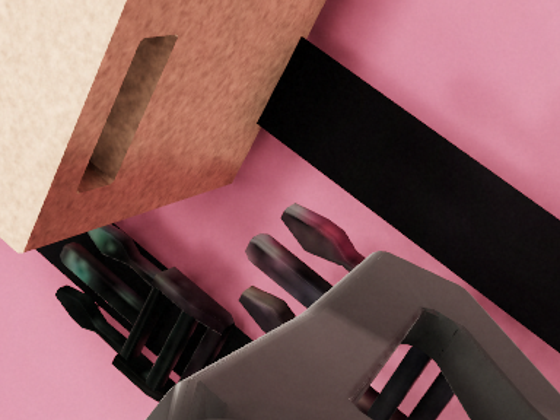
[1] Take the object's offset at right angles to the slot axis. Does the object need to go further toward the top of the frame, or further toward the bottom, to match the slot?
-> Further toward the top

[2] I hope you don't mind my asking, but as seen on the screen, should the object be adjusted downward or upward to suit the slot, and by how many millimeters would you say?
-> Upward, 3 mm

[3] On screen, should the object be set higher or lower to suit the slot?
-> higher

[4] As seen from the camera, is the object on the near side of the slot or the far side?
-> far

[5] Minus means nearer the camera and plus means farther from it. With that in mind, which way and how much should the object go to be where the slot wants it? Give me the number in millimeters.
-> -20 mm

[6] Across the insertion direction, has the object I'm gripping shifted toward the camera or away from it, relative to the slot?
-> It has shifted away from the camera.
